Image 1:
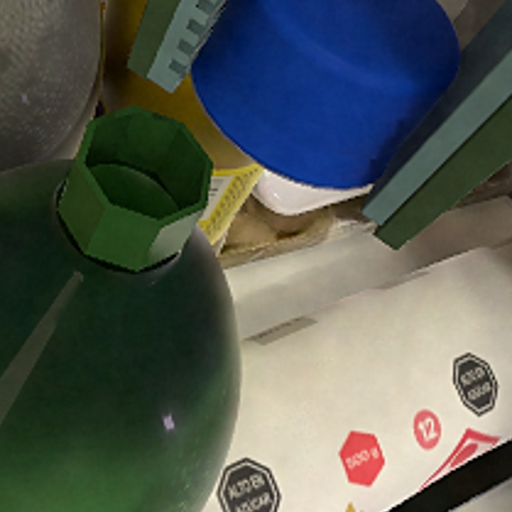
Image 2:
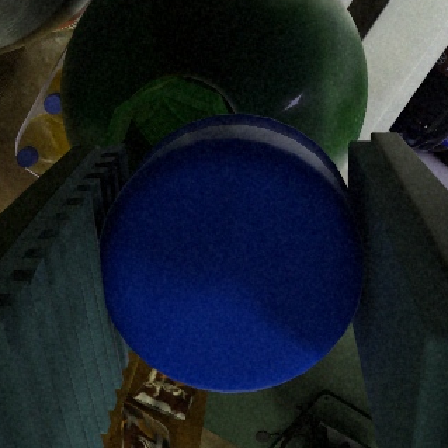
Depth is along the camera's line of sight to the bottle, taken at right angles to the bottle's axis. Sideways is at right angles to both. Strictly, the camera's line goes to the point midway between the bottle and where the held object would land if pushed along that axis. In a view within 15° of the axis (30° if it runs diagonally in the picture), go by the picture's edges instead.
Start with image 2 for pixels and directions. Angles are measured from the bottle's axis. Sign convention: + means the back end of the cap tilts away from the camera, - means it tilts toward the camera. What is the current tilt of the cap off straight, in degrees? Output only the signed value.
-5

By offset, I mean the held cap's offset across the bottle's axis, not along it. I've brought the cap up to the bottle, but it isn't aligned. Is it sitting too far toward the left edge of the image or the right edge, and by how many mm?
The right edge, 15 mm
